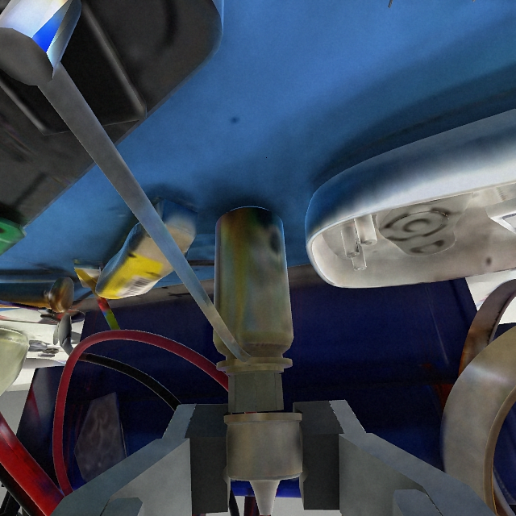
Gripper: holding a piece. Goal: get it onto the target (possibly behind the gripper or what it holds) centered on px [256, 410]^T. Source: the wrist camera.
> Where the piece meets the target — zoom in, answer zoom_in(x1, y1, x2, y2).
zoom_in(200, 360, 350, 510)
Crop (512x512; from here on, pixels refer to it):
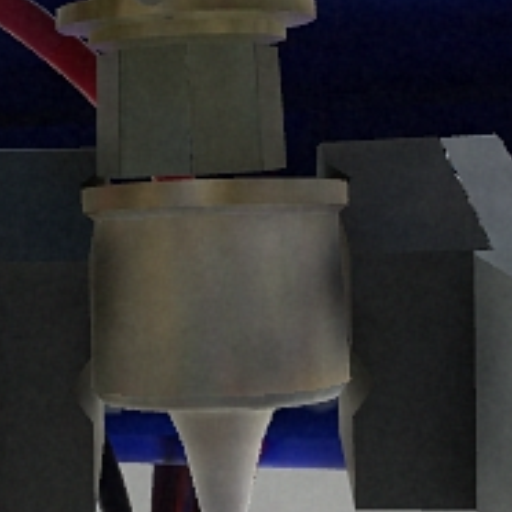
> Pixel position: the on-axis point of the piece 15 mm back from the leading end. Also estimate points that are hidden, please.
[222, 442]
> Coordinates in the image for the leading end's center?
[214, 187]
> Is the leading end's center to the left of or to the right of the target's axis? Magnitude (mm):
right, 2 mm
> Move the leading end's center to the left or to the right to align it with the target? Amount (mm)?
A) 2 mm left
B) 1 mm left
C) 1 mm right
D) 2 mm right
A
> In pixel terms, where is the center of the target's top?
[192, 172]
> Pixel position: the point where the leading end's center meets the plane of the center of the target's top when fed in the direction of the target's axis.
[213, 170]
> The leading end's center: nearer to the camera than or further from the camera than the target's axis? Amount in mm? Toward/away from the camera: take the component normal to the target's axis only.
Unclear from this view: probably between 8 mm nearer and 18 mm further. I'd look again from closer, or from another side.
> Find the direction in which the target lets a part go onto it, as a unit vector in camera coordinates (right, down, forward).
[-0.04, -0.90, 0.44]
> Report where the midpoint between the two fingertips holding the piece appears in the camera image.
[214, 216]
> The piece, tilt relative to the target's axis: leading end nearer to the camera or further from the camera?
further
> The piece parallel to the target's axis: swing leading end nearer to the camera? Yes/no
yes
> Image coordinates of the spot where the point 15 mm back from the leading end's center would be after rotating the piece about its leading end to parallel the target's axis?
[225, 437]
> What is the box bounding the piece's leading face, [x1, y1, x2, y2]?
[81, 178, 347, 194]
